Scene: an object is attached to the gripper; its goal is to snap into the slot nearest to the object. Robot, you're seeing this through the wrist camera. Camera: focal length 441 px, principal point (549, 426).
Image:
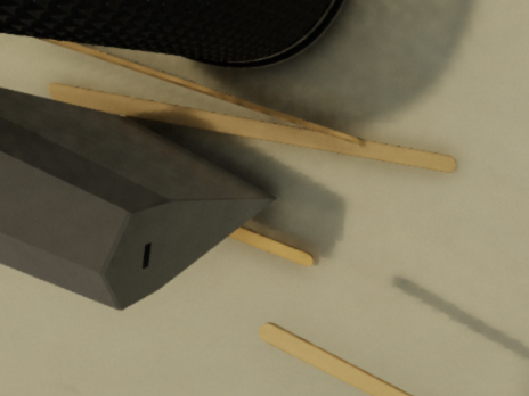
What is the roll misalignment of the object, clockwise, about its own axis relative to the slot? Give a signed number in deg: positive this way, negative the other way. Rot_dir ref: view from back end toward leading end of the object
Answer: +9
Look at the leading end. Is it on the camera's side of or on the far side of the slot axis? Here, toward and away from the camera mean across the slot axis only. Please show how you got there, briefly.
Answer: Leading end at (260, 328), slot at (146, 255)
Gap along the axis ≈ 22.1 mm
Pushed straight in, it lands at (145, 279)
Its miss has a component of 8.9 px away from the camera
Scale that way ≈ 2.53 px/mm
Offset = 8.9 / 2.53 = 3.5 mm
Final answer: Far side
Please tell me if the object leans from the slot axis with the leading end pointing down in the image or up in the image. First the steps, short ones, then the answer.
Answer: Leading end at (260, 328)
30 mm back along its center line: (384, 391)
If it were straight, that would be at (388, 382)
The difference has a component of 9.8 px down in the image
At about 3.95 px/mm, that's 9.8 / 3.95 = 2.5 mm
Its back end leans asin(2.5 / 30) = 5° that way, so its leading end points up in the image
Final answer: Up
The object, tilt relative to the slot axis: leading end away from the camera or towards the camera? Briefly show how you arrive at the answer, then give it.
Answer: If it were straight, the object would be seen about 78° from end-on
It's seen about 75° from end-on
Its back end leans 78 - 75 = 3° towards the camera, so its leading end points away from the camera
Final answer: Away
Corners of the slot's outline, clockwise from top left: (145, 244), (151, 242), (148, 266), (142, 269)
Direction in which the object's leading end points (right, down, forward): [-0.83, -0.46, -0.32]
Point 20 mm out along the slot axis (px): (254, 303)
